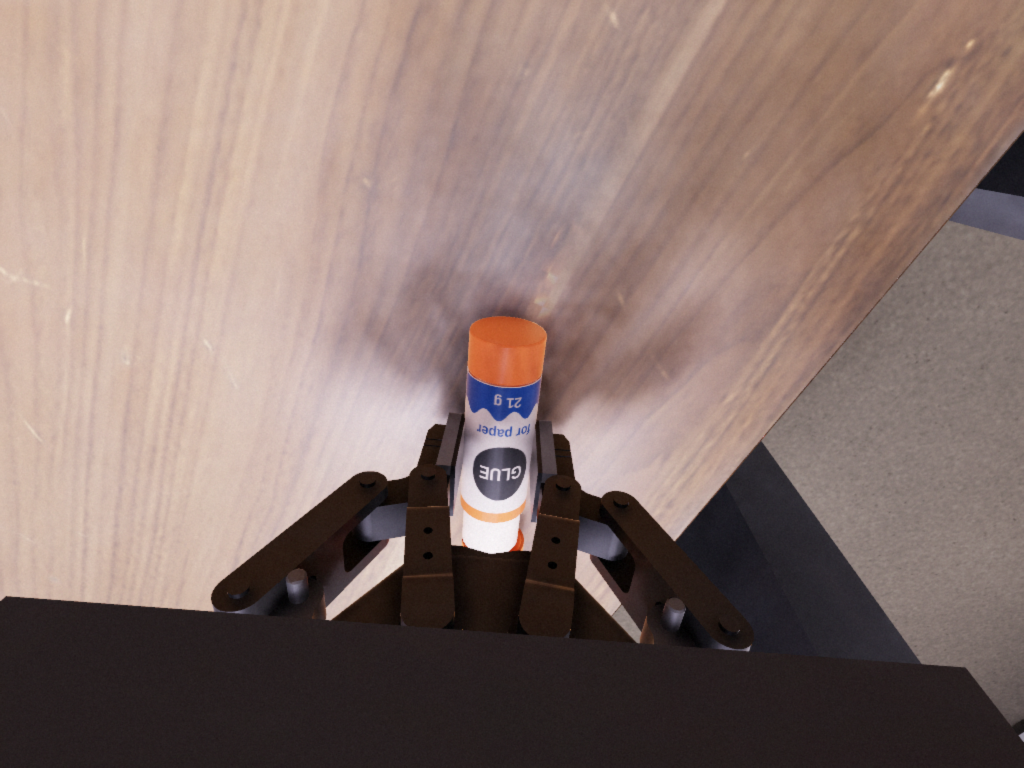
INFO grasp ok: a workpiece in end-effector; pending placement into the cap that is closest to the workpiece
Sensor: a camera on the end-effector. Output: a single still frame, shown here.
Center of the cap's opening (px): [493, 537]
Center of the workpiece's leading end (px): [489, 535]
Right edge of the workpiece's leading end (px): [517, 537]
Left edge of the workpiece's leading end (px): [462, 532]
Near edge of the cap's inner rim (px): [491, 558]
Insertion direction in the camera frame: [-0.08, 0.89, 0.46]
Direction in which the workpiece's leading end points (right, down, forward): [-0.09, 0.88, 0.47]
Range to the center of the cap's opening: 25.0 cm
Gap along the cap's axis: 1.6 mm
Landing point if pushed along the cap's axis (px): [489, 537]
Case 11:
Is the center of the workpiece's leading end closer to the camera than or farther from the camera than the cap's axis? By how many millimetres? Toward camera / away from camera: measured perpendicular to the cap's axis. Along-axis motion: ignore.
Closer, 0.2 mm
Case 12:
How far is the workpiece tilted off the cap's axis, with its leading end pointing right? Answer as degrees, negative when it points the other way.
-0.7
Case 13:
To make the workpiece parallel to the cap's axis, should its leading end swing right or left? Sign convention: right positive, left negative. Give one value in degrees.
0.7
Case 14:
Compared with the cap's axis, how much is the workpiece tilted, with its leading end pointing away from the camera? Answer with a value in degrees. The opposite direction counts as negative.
1.0
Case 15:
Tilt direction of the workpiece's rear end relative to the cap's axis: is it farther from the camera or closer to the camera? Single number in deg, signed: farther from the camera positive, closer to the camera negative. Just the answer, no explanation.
-1.0
